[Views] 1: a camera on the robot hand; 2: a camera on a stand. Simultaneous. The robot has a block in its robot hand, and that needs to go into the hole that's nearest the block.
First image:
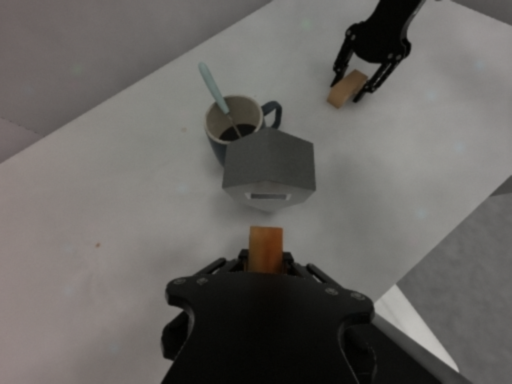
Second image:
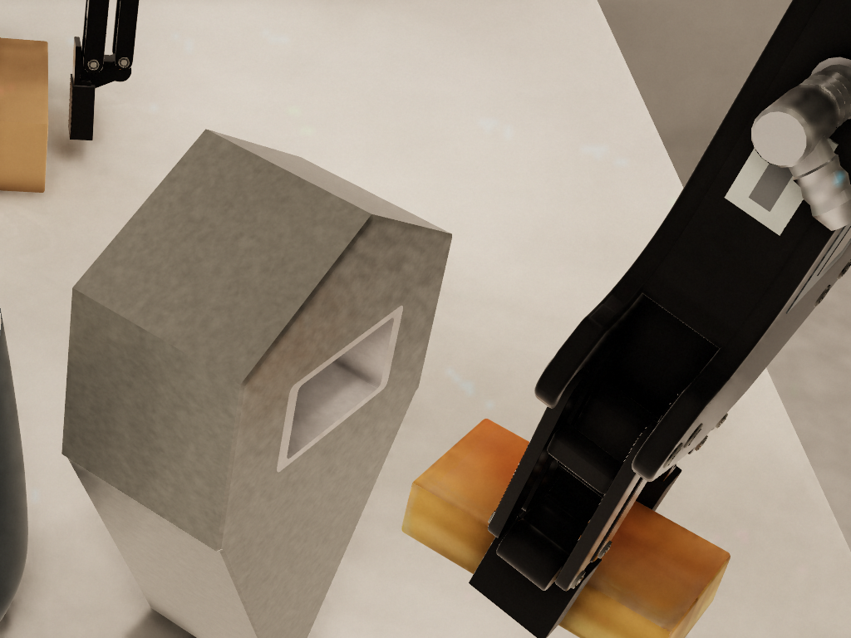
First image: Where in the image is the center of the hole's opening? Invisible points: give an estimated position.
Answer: (267, 196)

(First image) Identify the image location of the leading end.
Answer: (266, 227)

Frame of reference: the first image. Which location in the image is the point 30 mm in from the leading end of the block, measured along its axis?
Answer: (265, 262)

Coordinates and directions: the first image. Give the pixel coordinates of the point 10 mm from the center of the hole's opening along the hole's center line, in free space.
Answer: (267, 207)

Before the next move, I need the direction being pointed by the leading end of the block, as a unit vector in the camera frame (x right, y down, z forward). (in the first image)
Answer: [0.05, -0.96, 0.27]

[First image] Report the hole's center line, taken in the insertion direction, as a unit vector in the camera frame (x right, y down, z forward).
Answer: [0.05, -0.96, 0.28]

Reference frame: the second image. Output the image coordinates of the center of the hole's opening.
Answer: (341, 386)

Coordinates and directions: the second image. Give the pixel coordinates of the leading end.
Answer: (442, 472)

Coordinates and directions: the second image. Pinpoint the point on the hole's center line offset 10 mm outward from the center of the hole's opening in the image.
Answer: (380, 408)

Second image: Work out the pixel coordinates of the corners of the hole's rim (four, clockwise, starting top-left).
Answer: (298, 387), (394, 315), (380, 386), (286, 461)

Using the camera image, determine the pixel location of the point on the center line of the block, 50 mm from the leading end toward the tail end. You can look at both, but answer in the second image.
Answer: (652, 593)

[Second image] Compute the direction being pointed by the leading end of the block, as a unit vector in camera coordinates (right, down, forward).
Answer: [-0.82, -0.44, 0.35]

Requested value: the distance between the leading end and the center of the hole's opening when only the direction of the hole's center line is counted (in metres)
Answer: 0.0276 m

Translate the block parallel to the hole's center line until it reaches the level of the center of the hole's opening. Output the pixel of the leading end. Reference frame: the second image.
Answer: (335, 411)

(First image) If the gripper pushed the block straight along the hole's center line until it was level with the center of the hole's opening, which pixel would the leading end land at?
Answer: (267, 198)

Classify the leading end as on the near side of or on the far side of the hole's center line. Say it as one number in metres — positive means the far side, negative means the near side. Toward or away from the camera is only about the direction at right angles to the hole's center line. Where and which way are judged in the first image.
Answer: +0.0065

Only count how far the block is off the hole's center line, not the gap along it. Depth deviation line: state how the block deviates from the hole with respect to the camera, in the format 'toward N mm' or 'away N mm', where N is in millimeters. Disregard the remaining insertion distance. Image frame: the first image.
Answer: away 6.5 mm

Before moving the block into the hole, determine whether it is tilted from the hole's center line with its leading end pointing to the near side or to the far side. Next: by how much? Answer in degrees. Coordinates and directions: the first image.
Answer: 0 degrees

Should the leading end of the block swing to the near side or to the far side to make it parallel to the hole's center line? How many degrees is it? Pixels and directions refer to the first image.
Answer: 0 degrees

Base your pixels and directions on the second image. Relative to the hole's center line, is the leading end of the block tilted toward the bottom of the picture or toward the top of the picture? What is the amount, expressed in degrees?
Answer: 0 degrees

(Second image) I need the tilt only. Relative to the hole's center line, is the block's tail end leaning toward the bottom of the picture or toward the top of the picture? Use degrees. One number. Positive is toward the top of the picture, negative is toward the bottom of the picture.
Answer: 0

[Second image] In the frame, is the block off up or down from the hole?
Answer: down

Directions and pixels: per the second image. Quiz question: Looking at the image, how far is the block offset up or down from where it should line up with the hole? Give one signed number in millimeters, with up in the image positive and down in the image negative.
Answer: -5.1 mm

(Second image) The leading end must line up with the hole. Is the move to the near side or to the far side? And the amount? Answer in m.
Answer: Near side, 0.0040 m

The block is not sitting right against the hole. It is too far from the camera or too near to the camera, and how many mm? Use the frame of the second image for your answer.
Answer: Too far from the camera, by 4.0 mm.
